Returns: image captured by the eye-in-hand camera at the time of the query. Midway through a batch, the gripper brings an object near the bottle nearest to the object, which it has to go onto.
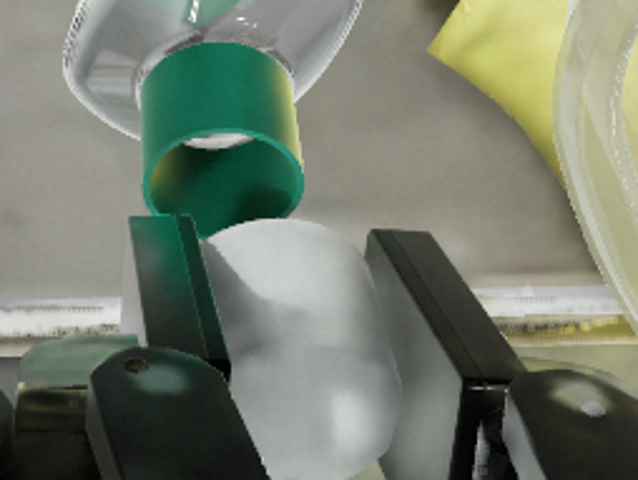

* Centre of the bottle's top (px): (222, 187)
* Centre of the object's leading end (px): (269, 294)
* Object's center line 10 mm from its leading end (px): (282, 359)
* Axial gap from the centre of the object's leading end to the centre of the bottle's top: 2.0 cm
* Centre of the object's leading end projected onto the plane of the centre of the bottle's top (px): (256, 168)

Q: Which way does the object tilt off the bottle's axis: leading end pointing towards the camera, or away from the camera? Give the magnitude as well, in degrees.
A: 5 deg away

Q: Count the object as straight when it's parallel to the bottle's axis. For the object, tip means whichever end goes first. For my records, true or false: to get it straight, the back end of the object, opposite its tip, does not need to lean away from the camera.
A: False

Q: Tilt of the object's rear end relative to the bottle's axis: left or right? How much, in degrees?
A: 4 deg right

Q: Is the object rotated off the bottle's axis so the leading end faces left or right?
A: Left

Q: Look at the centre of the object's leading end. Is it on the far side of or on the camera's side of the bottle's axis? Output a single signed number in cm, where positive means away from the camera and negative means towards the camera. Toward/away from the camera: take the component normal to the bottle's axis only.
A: -0.3
